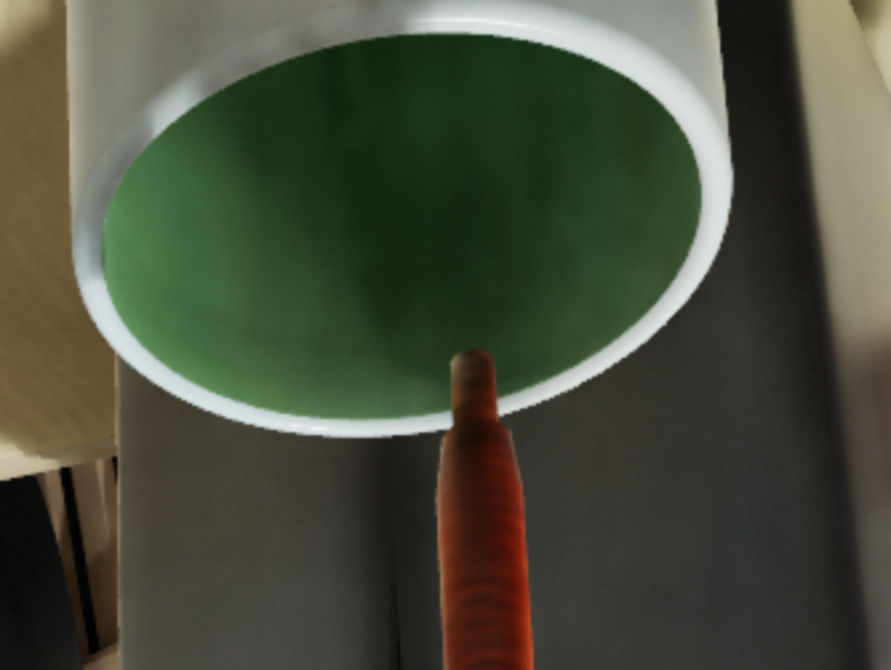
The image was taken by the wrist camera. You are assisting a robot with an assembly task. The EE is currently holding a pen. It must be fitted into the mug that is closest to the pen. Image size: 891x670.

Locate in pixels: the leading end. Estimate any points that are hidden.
(472, 363)

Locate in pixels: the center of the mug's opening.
(397, 274)

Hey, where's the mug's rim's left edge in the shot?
(108, 312)

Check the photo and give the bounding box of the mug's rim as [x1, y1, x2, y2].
[97, 39, 706, 428]

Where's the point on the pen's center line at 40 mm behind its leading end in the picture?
(485, 617)

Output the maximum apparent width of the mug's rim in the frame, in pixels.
611 px

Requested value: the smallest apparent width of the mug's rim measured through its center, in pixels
382 px

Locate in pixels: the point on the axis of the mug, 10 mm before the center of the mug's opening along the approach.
(402, 347)

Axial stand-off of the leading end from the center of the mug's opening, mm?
3.5 mm

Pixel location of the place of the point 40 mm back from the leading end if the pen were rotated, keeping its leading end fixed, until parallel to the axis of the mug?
(489, 634)

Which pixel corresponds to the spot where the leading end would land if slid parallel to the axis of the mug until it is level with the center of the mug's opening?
(470, 339)

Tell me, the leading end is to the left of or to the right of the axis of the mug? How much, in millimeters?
Right, 9.4 mm

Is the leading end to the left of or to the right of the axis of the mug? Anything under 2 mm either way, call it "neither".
Right

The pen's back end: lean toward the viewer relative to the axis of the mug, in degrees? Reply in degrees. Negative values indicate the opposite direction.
8

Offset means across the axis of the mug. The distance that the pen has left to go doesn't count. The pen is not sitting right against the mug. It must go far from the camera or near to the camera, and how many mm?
Near to the camera, by 17.1 mm.

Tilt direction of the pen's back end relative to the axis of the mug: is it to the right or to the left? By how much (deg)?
Left, 1°
